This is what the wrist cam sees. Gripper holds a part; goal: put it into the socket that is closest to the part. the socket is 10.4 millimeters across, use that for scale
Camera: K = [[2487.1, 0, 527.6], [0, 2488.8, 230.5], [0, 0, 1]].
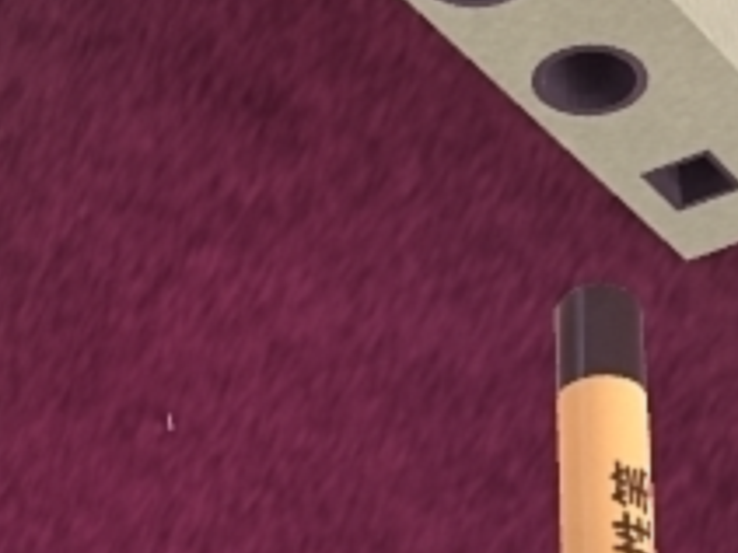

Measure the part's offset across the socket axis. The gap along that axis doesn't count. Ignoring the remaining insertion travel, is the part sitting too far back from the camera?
Yes.
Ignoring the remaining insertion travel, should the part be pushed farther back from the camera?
No.
